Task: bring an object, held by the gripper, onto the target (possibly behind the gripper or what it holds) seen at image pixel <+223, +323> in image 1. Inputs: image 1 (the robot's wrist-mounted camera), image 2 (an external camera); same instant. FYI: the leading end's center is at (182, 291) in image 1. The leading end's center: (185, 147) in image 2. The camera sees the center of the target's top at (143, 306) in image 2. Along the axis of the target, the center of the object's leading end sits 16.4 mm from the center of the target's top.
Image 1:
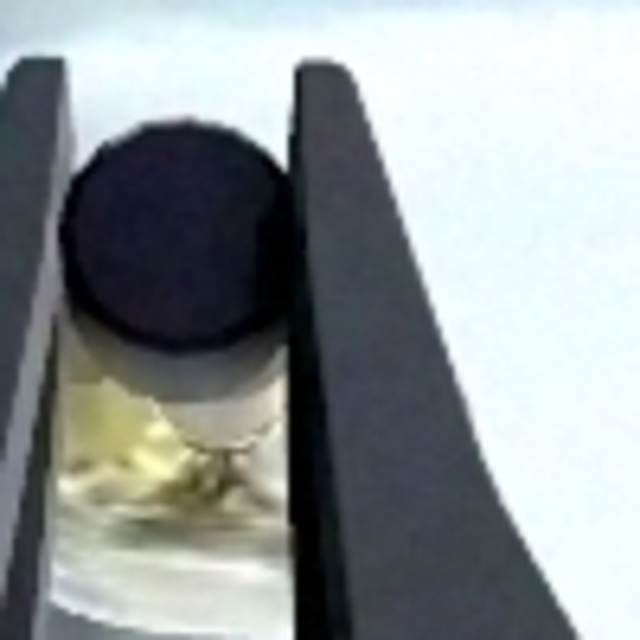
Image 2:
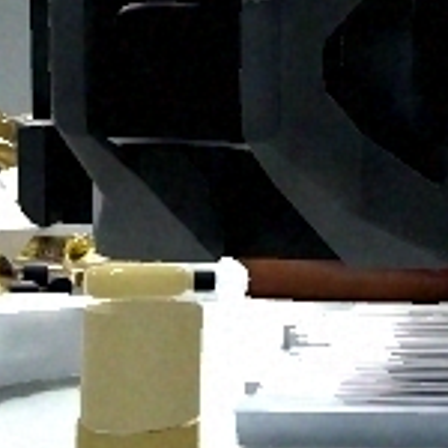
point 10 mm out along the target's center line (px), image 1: (225, 280)
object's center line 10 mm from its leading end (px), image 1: (181, 247)
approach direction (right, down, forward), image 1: [0.02, 0.51, 0.86]
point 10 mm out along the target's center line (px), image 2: (146, 208)
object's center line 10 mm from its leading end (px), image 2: (189, 53)
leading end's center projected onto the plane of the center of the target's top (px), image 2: (180, 303)
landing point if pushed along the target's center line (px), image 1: (183, 361)

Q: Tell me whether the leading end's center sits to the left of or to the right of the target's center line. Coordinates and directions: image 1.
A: left

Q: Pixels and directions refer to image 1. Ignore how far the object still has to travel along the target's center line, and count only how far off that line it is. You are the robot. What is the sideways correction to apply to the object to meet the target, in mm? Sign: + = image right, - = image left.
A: +3 mm

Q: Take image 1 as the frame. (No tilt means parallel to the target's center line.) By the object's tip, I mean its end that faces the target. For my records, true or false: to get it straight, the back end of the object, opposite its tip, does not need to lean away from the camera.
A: False

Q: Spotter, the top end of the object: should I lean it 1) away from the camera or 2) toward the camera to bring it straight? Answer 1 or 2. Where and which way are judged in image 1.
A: 1

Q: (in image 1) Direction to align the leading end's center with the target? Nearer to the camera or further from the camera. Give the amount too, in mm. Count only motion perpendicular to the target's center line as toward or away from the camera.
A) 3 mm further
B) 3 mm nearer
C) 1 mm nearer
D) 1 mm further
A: A

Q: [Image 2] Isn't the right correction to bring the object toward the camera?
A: Yes

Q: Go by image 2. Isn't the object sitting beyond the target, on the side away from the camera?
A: Yes
